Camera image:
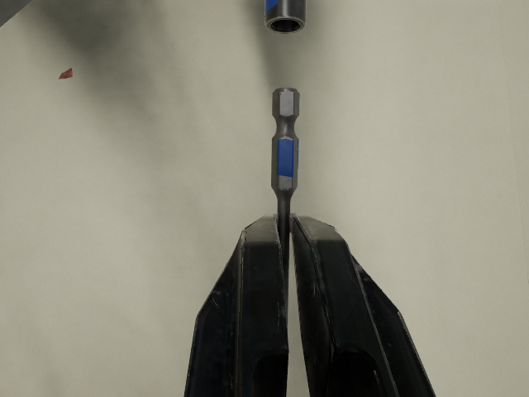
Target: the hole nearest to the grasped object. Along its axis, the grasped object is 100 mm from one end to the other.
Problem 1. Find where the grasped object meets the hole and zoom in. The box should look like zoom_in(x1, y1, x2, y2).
zoom_in(130, 0, 370, 240)
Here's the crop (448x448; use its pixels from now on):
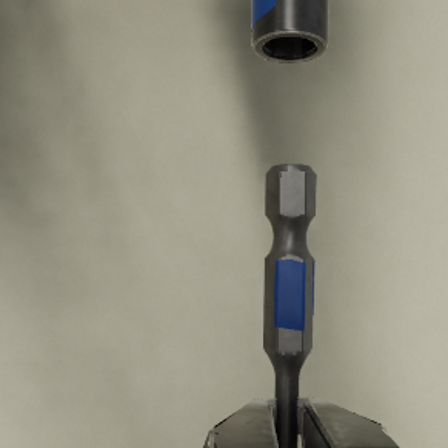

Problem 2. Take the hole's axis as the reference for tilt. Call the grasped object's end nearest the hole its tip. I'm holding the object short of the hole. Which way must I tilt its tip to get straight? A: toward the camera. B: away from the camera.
B

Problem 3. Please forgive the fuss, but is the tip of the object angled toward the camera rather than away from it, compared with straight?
Yes

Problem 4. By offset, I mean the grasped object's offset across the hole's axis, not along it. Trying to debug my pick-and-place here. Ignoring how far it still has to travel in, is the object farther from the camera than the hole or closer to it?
Farther

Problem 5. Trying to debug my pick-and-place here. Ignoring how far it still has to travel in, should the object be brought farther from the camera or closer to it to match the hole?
Closer
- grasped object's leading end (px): (291, 165)
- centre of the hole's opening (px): (289, 48)
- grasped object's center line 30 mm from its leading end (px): (287, 379)
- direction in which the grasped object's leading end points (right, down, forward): [0.01, -0.99, -0.16]
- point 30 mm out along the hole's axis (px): (286, 273)
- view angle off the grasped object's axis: 84°
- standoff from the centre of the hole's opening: 14.9 mm
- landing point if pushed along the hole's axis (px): (292, 57)
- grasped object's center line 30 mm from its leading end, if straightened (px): (287, 382)
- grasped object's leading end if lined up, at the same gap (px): (288, 160)
